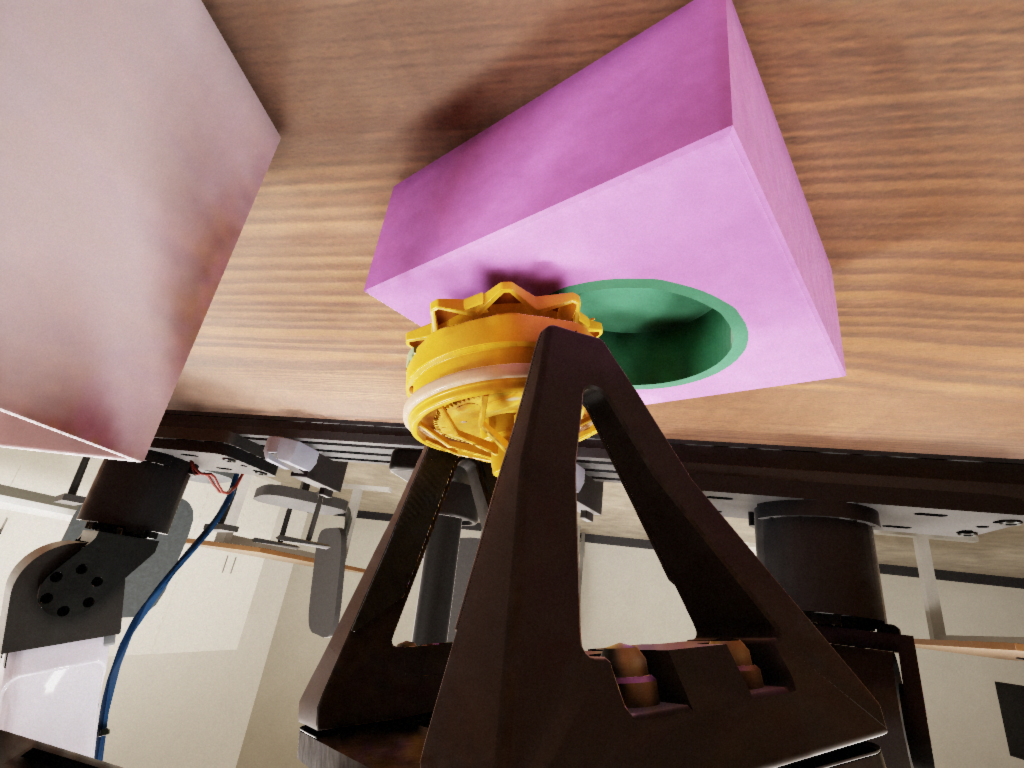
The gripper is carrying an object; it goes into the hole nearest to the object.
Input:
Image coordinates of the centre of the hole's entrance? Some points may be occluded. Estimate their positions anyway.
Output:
(626, 344)

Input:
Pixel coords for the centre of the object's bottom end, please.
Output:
(504, 337)

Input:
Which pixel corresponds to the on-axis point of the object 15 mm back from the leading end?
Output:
(508, 390)

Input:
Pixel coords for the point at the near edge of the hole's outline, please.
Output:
(644, 287)

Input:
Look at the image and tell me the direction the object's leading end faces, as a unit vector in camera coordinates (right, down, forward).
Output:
[-0.07, -0.91, 0.41]

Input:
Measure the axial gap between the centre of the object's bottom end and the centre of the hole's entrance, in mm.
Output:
7.8

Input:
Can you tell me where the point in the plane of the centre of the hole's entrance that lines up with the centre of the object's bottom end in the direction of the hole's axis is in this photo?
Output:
(508, 311)

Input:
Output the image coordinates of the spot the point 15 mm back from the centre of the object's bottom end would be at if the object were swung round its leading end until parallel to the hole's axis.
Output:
(496, 390)

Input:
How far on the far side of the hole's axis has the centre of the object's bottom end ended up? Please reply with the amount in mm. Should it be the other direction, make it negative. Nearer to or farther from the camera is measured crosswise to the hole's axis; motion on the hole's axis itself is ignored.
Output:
-11.9

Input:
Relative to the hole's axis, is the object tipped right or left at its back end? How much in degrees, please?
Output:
11 degrees right

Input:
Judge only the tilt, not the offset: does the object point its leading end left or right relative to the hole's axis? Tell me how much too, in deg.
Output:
11 degrees left
